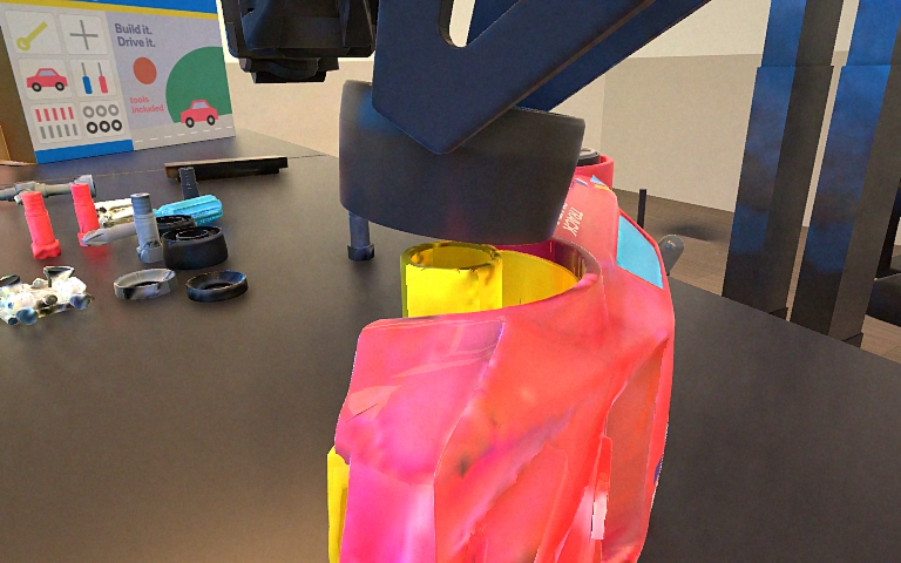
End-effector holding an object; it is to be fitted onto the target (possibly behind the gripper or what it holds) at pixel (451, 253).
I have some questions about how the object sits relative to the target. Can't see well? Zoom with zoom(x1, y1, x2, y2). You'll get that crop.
zoom(270, 60, 620, 410)
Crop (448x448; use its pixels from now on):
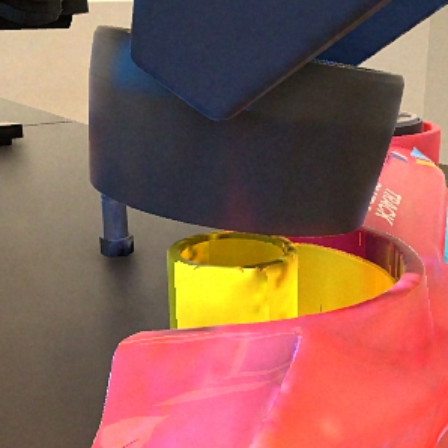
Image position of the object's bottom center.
(227, 197)
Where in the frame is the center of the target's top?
(232, 247)
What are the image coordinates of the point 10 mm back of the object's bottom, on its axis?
(237, 135)
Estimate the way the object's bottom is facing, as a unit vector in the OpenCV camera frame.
[-0.16, 0.94, 0.32]
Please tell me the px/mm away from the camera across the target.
2.0
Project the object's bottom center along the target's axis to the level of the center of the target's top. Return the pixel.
(228, 232)
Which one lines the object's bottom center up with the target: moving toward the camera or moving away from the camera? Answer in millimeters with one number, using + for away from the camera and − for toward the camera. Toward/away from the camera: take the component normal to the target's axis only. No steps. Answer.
-8.6
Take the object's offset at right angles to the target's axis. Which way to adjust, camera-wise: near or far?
Near.
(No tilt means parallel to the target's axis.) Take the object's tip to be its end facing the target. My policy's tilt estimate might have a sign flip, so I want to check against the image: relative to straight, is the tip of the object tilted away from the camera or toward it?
The tip is tilted toward the camera.
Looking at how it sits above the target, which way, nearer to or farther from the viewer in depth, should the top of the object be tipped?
Toward the viewer
